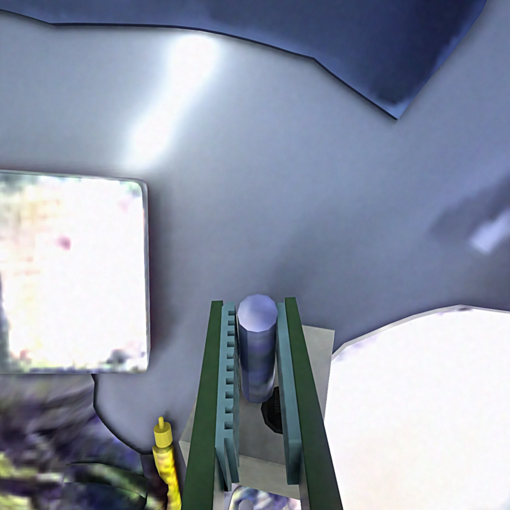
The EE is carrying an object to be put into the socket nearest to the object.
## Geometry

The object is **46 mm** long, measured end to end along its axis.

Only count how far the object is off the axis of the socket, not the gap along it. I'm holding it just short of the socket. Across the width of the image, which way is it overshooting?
To the left.
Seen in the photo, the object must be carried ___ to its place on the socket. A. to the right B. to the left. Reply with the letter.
A
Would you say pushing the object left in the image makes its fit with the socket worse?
Yes
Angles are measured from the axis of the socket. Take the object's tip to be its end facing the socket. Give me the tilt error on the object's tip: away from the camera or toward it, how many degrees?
Away from the camera, 3°
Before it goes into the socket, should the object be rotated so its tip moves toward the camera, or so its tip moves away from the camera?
It should be rotated so its tip moves toward the camera.
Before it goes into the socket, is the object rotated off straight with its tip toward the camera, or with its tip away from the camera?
It's rotated with its tip away from the camera.
